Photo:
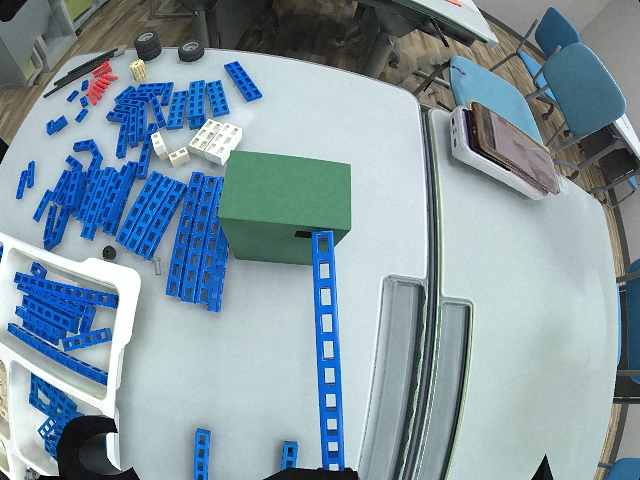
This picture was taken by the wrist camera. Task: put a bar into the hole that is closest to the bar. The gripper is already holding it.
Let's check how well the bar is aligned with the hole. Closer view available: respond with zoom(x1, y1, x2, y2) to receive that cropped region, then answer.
zoom(280, 190, 400, 310)
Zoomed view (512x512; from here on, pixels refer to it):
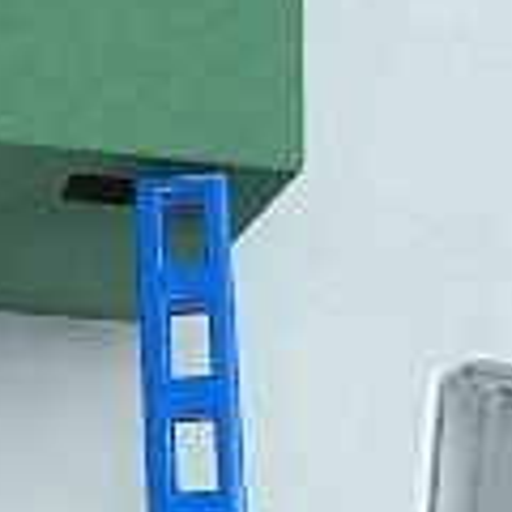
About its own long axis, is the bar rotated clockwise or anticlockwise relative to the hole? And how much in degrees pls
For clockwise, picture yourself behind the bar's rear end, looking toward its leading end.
15° anticlockwise
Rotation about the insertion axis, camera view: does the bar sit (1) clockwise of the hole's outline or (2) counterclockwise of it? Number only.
2
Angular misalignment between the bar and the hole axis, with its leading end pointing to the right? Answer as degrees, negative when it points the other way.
-5
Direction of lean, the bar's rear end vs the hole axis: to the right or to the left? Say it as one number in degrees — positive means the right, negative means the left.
+5
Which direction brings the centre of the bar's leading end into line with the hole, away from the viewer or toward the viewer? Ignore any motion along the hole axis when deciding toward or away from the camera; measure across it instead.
Away
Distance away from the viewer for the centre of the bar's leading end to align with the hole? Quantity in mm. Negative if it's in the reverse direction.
+5.6
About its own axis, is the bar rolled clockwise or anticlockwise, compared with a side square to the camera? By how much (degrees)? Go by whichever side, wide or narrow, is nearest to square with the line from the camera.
2° anticlockwise
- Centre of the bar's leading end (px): (182,186)
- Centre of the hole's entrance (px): (118,192)
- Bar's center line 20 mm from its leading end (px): (191,369)
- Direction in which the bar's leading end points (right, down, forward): [-0.05, -0.95, 0.30]
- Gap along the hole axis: 0.9 mm
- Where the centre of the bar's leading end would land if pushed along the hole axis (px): (182,178)
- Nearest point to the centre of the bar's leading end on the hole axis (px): (118,199)
